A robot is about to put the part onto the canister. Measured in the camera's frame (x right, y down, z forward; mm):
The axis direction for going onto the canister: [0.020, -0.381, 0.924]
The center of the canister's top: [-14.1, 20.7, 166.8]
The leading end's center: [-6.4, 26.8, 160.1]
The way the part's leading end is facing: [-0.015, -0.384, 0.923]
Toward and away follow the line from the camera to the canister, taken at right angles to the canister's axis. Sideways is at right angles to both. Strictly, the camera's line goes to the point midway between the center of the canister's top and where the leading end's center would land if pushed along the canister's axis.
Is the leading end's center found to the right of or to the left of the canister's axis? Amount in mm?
right, 8.2 mm
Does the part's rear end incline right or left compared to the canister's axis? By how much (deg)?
right, 2 deg
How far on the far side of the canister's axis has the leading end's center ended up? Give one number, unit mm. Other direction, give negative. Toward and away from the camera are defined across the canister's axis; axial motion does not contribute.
1.8
